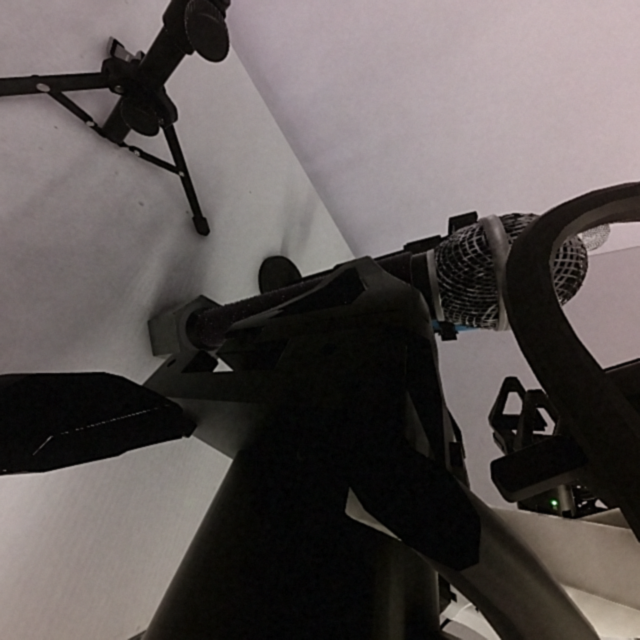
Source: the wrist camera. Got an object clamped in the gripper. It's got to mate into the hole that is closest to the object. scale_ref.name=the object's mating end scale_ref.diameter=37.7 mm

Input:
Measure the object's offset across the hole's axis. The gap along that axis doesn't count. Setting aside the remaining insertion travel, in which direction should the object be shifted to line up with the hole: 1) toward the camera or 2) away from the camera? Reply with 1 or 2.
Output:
1

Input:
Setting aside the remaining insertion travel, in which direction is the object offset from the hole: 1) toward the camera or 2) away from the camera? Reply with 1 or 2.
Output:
2
